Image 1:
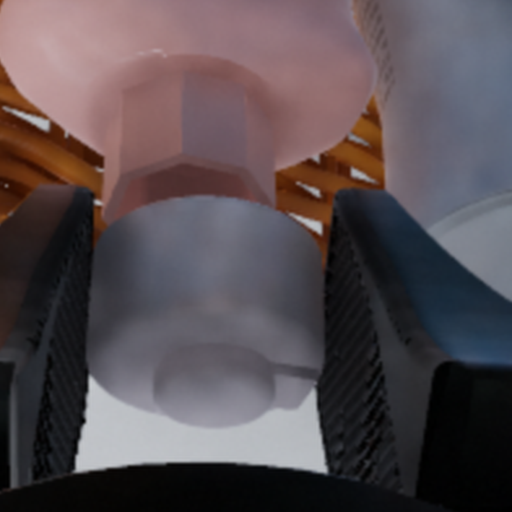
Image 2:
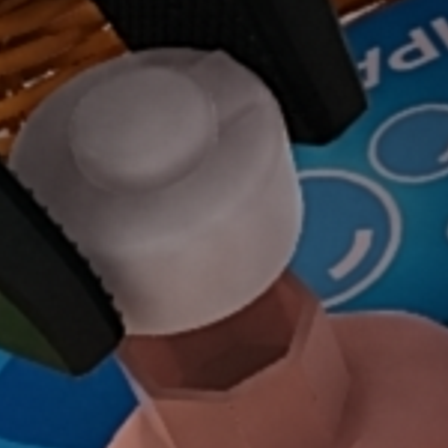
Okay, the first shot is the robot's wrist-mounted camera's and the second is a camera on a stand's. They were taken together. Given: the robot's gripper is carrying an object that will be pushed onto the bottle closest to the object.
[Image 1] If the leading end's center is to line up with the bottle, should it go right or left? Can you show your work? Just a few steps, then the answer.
Leading end at (208, 255), bottle at (188, 212)
Gap along the axis ≈ 10.1 mm
Pushed straight on, it lands at (208, 188)
Its miss has a component of 19.6 px right
Scale that way ≈ 8.7 px/mm
Offset = 19.6 / 8.7 = 2.3 mm
=> left
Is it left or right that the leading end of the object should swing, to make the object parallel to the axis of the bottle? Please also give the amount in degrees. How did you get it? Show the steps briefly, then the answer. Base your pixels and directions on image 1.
Leading end at (208, 255)
10 mm back along its center line: (206, 333)
If it were straight, that would be at (208, 326)
The difference has a component of 2.2 px left
At about 9.36 px/mm, that's 2.2 / 9.36 = 0.2 mm
Its tail end leans asin(0.2 / 10) = 1° that way, so its leading end points right
=> left, 1°
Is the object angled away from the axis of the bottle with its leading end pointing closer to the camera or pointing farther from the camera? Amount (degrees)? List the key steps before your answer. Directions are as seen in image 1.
If it were straight, the object would be seen about 50° from end-on
It's seen about 58° from end-on
Its tail end leans 58 - 50 = 8° farther from the camera, so its leading end points closer to the camera
=> closer, 8°
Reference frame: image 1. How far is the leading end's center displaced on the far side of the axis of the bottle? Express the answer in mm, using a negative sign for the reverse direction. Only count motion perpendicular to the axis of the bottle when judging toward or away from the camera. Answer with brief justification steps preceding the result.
Image 1: leading end at (208, 255), bottle at (188, 212)
Image 2: leading end at (167, 234), bottle at (212, 327)
Let g be the gap along the axis, d the offset away from image 1's camera, and s the offset to the right in image 1
s ≈ 2.2 mm
In image 1 it looks 4.7 mm out along the axis: 0.75 g + 0.66 d - 0.01 s = 4.7
In image 2 it looks 10.4 mm out along the axis: 0.67 g - 0.64 d + 0.38 s = 10.4
Solving: g = 10.1 mm, d = -4.3 mm
=> -4.3
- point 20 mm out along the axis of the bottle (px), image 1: (187, 350)
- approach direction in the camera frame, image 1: [-0.08, -0.76, 0.65]
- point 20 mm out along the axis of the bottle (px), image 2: (154, 198)
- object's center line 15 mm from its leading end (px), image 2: (135, 143)
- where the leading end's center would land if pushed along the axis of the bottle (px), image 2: (195, 296)
